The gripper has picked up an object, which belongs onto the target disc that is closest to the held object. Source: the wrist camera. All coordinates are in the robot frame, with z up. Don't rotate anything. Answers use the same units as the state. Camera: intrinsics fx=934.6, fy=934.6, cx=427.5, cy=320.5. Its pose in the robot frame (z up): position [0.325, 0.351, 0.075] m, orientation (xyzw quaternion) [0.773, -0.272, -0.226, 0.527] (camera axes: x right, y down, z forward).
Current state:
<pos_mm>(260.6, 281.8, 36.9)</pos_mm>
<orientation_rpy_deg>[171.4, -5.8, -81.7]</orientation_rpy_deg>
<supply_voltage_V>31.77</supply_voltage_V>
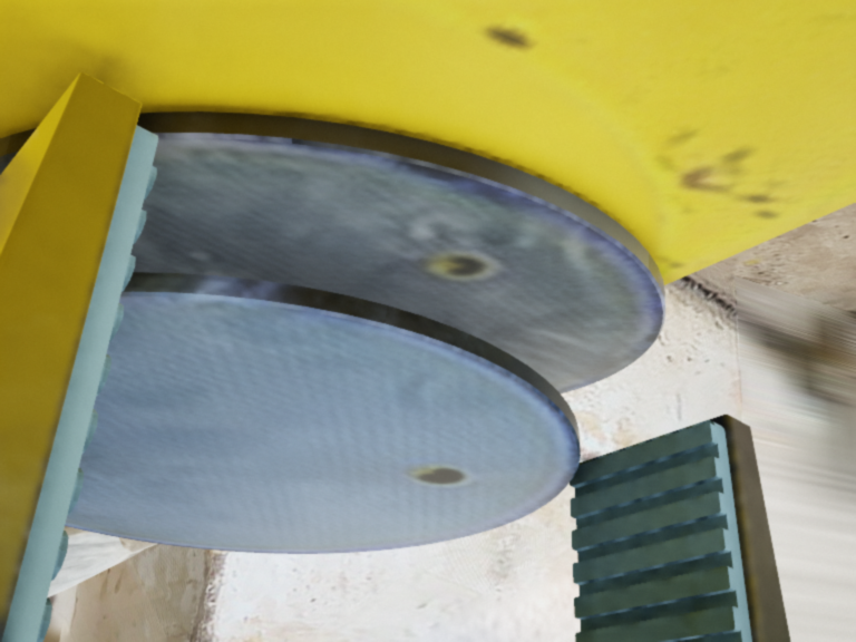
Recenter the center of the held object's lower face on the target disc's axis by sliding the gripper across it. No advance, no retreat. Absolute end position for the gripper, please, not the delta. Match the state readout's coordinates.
(273.3, 283.9, 36.9)
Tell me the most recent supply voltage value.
31.77 V
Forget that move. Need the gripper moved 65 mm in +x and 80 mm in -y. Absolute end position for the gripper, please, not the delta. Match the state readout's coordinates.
(325.6, 201.8, 36.9)
